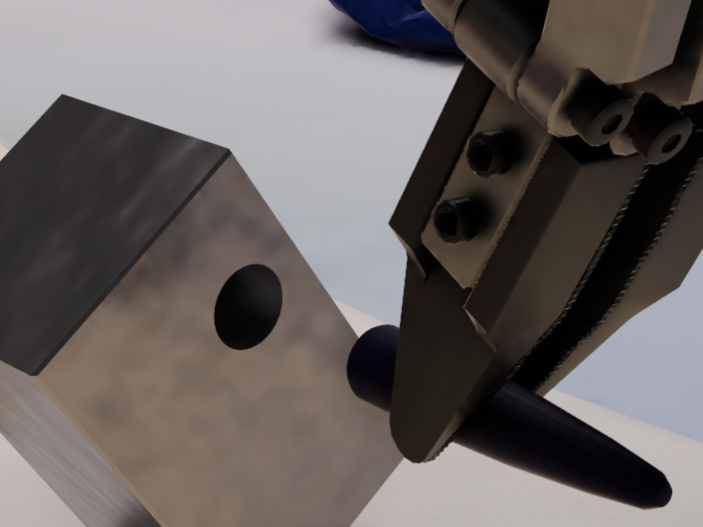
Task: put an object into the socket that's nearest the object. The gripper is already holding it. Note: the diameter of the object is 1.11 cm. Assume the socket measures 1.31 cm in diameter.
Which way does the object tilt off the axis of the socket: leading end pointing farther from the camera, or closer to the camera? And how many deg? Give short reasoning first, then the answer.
If it were straight, the object would be seen about 48° from end-on
It's seen about 47° from end-on
Its rear end leans 48 - 47 = 1° closer to the camera, so its leading end points farther from the camera
So: 1° farther
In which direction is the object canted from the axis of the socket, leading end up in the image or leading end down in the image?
up
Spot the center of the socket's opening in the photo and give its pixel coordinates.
(248, 307)
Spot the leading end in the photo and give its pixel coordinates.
(374, 360)
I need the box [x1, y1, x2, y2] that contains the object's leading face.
[343, 322, 404, 398]
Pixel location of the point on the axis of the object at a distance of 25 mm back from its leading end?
(503, 421)
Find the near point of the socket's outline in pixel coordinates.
(218, 294)
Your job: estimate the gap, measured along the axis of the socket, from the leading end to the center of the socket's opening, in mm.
27.1
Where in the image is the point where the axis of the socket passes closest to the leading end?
(375, 359)
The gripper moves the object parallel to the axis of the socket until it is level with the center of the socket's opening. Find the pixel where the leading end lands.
(247, 308)
